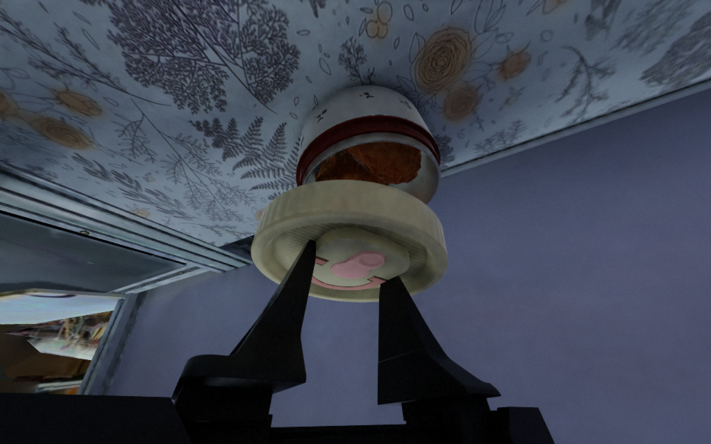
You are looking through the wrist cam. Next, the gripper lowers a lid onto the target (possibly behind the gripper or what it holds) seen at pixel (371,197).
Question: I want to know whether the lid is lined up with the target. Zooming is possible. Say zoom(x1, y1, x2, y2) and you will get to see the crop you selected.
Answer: zoom(180, 64, 560, 444)
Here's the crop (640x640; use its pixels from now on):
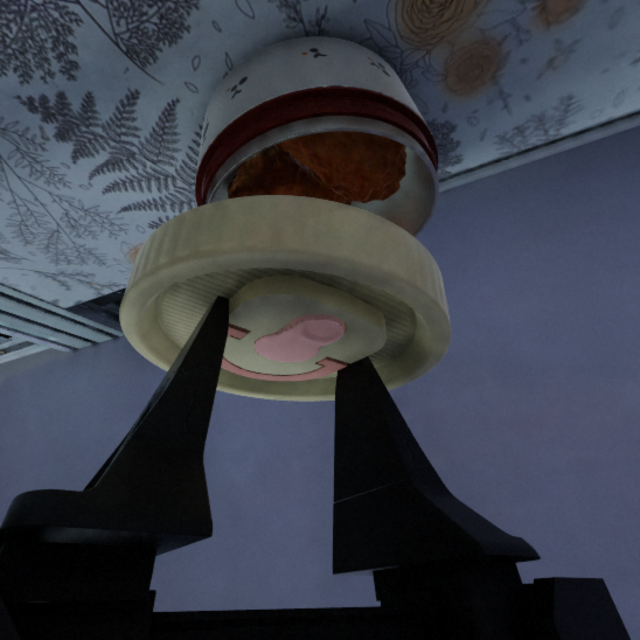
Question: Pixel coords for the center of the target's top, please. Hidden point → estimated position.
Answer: (322, 224)
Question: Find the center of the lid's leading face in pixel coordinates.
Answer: (287, 305)
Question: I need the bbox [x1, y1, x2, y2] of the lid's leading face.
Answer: [135, 194, 443, 363]
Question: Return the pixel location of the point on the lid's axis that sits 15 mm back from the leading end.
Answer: (285, 339)
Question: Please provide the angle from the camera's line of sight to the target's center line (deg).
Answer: 53°
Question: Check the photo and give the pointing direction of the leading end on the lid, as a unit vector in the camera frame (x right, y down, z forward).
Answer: [0.05, -0.80, 0.60]
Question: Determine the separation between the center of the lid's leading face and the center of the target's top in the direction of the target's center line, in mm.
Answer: 42.7 mm
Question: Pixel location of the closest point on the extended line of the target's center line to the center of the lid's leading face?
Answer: (337, 305)
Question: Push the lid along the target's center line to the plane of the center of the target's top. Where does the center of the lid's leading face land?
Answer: (278, 222)
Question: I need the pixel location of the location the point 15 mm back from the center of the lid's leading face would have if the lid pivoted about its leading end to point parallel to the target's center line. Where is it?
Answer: (291, 341)
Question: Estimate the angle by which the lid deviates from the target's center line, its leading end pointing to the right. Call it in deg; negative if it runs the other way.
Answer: 9
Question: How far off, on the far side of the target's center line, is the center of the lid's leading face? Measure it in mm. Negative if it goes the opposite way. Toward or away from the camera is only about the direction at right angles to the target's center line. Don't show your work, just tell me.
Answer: -6.7
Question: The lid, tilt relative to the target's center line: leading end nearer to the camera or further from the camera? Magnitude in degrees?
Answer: further, 6°
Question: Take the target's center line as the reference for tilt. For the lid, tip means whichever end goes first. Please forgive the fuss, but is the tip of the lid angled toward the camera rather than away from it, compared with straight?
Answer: No
